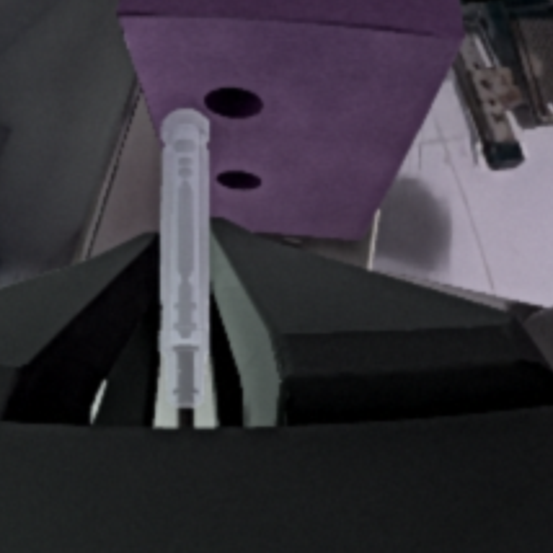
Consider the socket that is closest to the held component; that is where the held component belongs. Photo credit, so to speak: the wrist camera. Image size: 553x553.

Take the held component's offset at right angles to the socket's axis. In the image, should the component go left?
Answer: No
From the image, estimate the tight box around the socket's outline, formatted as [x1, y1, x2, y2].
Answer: [204, 87, 263, 118]
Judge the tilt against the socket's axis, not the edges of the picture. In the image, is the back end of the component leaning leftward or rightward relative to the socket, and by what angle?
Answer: Rightward, 7°
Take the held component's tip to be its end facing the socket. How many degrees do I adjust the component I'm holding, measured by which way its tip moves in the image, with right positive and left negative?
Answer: 7°
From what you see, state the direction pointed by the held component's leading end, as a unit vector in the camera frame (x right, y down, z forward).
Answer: [-0.01, -0.95, 0.30]
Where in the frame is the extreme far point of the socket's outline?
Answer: (230, 118)
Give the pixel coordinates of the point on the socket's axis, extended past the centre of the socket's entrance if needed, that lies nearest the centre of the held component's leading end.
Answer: (232, 110)
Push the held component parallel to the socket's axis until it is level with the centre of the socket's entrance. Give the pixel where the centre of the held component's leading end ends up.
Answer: (186, 110)
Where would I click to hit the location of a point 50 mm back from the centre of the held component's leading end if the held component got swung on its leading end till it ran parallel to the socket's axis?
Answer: (152, 354)
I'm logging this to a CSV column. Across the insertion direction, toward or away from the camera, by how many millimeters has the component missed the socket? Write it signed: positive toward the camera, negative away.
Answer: -5.4
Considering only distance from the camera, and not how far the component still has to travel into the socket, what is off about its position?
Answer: It is too far from the camera
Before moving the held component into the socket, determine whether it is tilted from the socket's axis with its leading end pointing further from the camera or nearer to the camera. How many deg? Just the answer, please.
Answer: further, 1°
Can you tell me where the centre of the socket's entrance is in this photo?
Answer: (233, 103)
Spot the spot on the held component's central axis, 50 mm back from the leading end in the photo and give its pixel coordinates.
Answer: (185, 356)
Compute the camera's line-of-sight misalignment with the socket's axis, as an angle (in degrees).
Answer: 59°
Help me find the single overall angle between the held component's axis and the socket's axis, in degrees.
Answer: 7°
